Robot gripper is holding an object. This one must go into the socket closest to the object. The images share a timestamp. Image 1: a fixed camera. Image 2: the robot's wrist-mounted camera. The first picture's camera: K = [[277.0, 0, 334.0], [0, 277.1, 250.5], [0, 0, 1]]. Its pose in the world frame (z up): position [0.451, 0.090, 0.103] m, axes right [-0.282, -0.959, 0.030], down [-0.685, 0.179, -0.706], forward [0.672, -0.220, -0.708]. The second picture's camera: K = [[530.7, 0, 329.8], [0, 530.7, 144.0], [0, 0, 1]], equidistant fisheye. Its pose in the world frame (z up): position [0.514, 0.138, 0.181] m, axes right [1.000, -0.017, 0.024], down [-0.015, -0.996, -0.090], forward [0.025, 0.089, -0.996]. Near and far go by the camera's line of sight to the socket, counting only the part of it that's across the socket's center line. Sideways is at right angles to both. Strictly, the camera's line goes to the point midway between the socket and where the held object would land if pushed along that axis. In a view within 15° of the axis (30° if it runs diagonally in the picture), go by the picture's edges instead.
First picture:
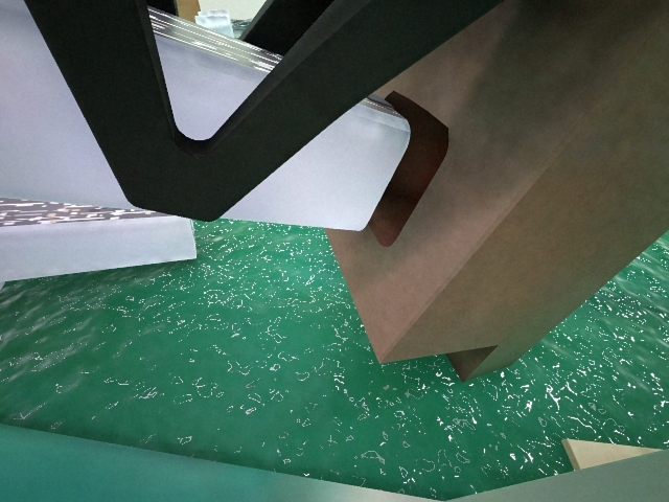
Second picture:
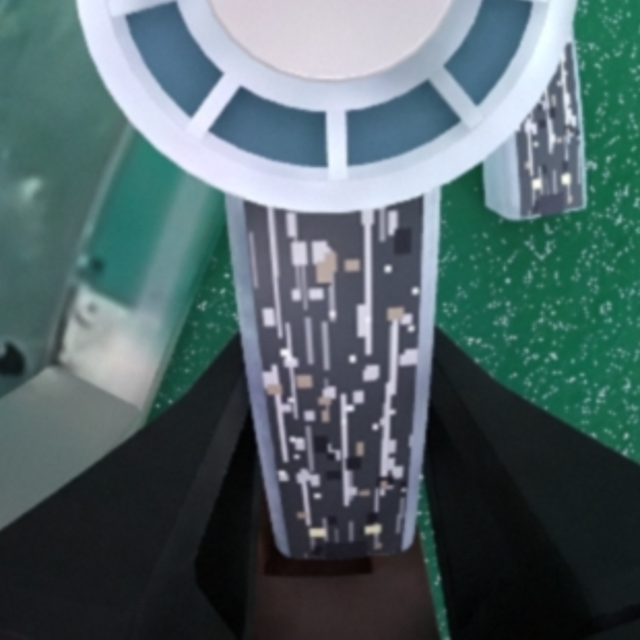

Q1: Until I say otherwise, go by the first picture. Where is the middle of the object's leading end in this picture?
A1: (361, 159)

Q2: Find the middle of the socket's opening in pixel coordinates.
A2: (387, 168)

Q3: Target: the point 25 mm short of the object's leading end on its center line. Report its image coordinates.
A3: (272, 138)

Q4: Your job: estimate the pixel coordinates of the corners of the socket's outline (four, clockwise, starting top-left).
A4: (388, 84), (460, 132), (386, 255), (347, 188)

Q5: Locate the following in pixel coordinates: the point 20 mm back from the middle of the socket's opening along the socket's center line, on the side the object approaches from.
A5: (317, 154)

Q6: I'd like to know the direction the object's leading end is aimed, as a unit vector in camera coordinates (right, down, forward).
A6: [0.89, 0.05, 0.46]

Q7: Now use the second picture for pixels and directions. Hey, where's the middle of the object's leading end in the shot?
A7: (342, 508)

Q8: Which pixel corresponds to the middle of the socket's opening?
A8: (315, 524)

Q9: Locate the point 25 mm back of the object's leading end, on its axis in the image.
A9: (340, 441)

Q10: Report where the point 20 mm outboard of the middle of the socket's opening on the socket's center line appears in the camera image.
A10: (313, 473)

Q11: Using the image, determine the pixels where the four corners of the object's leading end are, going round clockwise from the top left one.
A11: (280, 465), (399, 459), (416, 553), (275, 561)

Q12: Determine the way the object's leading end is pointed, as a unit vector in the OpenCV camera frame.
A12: [0.03, 0.97, 0.24]

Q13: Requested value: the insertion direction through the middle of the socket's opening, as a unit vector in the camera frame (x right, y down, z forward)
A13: [0.01, 0.98, 0.22]

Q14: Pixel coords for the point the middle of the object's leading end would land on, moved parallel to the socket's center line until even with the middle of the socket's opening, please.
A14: (342, 518)

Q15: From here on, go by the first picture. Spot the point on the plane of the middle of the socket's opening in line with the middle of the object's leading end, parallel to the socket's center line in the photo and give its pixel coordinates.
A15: (375, 162)

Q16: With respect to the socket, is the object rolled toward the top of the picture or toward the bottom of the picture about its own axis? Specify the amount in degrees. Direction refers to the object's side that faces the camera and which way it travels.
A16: 0 degrees

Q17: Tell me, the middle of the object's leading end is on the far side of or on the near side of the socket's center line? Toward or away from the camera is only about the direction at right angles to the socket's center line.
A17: far side

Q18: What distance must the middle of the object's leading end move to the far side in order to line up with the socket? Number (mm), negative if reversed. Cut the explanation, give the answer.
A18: -6.8

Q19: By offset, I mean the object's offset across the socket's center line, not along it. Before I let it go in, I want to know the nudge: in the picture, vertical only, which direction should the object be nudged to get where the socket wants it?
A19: Down

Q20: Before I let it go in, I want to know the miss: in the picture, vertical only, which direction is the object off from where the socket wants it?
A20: Up

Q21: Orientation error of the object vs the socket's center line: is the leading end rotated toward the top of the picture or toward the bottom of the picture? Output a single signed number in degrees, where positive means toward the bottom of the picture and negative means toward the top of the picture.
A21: 1

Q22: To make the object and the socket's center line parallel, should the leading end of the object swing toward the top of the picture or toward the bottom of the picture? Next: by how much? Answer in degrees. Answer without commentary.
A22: 1 degree up

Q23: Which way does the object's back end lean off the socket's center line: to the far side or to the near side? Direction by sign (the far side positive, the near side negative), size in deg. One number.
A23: -2

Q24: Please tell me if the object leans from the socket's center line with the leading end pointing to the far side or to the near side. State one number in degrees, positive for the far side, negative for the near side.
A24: 2

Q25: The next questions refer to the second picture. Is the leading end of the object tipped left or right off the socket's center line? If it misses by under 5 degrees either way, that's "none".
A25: none

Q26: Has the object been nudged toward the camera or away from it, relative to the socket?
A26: Away from it

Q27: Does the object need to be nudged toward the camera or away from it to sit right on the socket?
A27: Toward it
